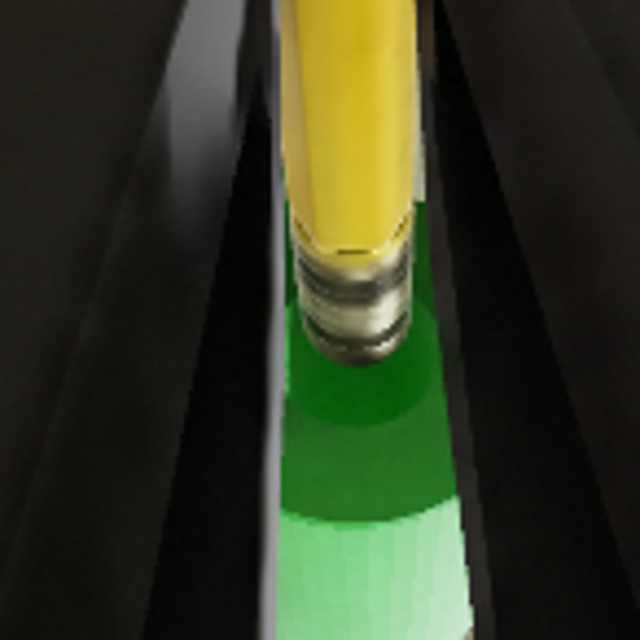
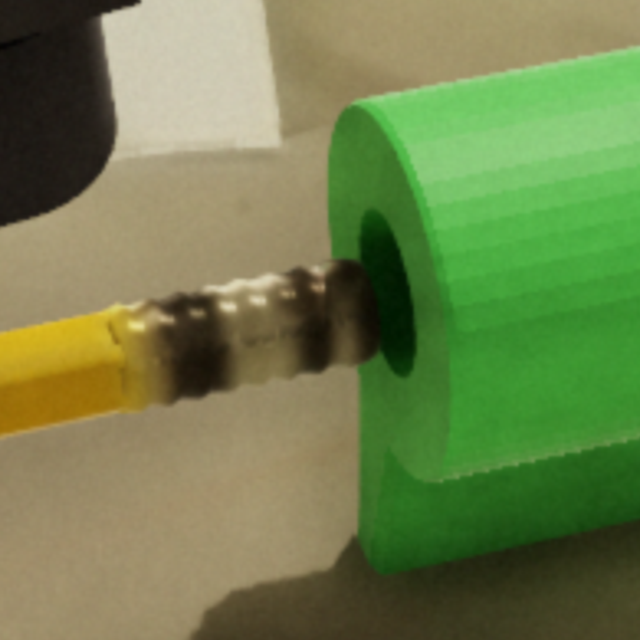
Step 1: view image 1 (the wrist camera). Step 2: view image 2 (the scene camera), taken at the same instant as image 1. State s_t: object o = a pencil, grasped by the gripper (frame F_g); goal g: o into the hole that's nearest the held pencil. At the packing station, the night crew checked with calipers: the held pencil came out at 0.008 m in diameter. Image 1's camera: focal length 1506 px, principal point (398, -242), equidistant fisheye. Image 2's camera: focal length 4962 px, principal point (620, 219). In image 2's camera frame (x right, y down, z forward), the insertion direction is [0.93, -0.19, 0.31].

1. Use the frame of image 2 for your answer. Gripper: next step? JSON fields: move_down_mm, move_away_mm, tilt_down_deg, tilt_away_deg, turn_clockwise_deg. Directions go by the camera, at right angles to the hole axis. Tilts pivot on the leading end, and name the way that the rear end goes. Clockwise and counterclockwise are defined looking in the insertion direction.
{"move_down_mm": -0.8, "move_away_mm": -1.3, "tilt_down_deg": -1, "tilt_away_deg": 0, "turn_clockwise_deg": 0}
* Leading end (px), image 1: (356, 323)
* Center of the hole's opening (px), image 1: (355, 349)
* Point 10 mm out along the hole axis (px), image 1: (353, 294)
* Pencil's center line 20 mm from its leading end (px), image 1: (350, 194)
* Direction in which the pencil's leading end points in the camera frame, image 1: [0.00, 0.71, 0.70]
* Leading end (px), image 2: (365, 308)
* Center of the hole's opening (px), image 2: (387, 293)
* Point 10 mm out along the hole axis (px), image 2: (253, 320)
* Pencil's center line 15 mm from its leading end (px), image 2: (164, 351)
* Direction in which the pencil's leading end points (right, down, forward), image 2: [0.93, -0.20, 0.31]
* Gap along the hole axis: 1.4 mm
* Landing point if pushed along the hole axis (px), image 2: (384, 304)
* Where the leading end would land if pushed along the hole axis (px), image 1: (357, 331)
